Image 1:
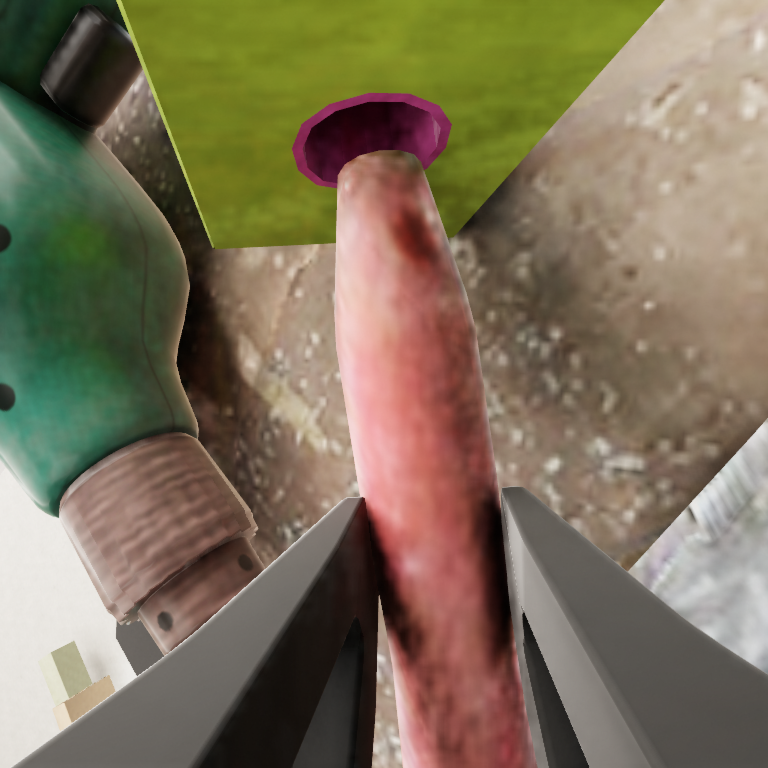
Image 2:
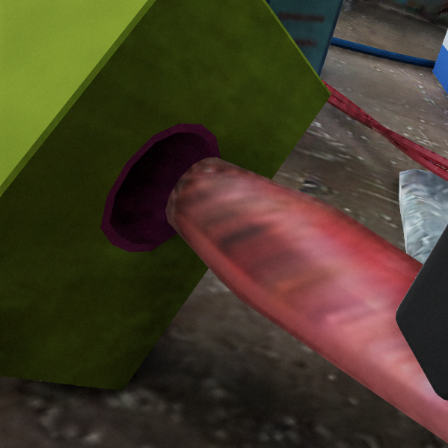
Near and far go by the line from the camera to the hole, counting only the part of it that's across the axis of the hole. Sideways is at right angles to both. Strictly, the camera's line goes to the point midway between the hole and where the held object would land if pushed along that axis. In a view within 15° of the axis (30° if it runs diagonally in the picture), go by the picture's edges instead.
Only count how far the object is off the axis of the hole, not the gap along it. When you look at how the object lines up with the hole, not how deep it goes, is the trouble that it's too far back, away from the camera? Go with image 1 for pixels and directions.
No

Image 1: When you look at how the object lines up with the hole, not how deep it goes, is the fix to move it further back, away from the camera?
Yes

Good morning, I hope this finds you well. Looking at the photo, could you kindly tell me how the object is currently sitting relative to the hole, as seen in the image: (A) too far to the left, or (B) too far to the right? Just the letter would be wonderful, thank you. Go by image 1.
B
